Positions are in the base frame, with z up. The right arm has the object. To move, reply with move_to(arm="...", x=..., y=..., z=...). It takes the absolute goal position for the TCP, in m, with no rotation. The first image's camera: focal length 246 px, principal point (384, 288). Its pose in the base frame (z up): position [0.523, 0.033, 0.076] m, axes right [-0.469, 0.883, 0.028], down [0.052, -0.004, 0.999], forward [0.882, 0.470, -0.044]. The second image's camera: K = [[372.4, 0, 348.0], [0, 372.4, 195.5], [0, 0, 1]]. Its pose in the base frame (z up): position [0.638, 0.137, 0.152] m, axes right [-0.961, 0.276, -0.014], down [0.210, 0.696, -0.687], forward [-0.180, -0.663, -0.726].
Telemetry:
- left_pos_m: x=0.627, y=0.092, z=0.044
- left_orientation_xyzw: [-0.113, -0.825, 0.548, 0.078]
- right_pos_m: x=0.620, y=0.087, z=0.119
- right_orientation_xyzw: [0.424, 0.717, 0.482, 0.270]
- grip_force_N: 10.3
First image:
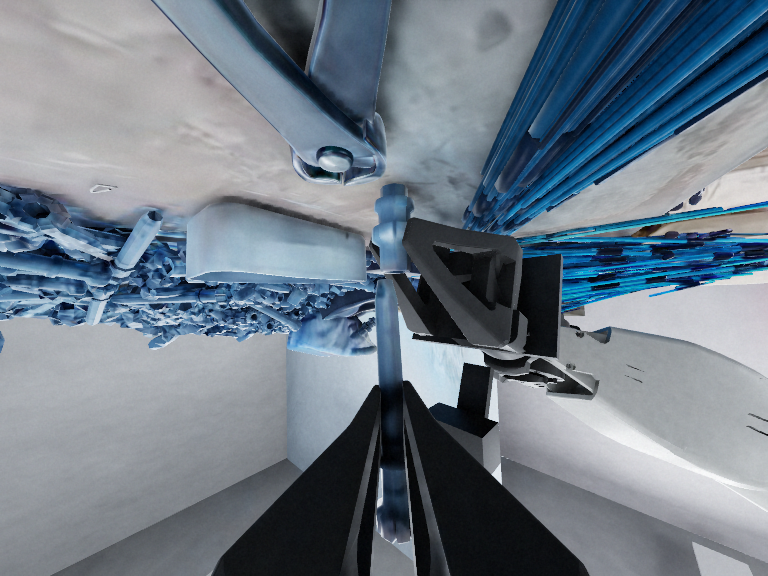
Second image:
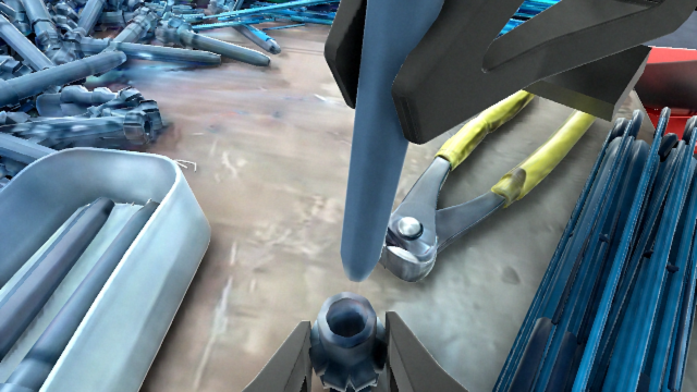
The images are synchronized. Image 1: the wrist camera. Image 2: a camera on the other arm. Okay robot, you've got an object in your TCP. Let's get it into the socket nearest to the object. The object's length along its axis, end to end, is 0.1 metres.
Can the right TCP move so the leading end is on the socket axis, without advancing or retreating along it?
move_to(arm="right", x=0.625, y=0.096, z=0.119)
